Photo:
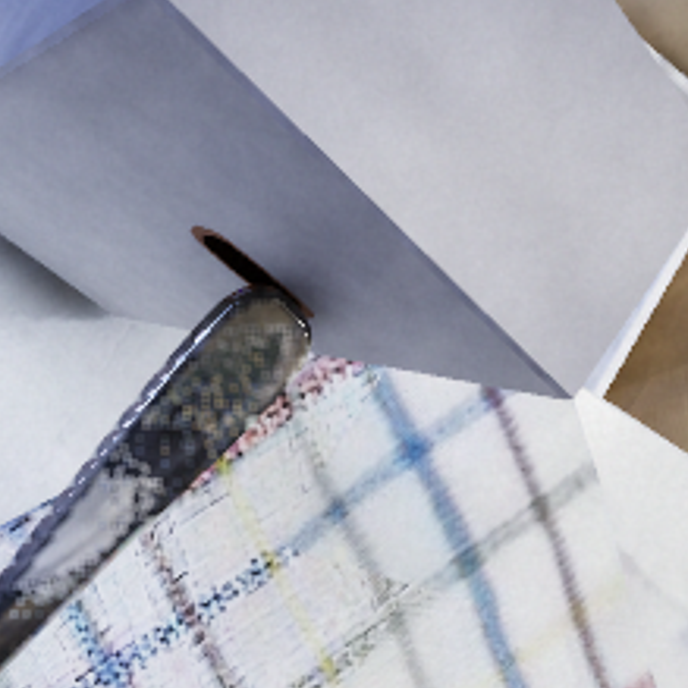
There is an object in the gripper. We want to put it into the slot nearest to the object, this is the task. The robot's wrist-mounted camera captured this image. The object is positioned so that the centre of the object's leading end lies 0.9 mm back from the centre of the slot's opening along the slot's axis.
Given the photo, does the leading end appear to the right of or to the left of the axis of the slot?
right

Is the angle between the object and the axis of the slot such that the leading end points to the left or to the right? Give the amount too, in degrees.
9.6° right

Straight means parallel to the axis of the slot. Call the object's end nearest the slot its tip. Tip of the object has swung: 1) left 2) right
2

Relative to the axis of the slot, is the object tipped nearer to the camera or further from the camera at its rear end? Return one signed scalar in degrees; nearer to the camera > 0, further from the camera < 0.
-4.0

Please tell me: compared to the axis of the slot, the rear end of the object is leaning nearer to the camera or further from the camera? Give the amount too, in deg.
4.0° further

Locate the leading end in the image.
(292, 302)

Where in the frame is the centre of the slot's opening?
(252, 274)

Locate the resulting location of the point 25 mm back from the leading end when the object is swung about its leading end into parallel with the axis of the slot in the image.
(203, 443)

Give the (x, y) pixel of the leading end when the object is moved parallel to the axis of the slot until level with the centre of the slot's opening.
(296, 297)
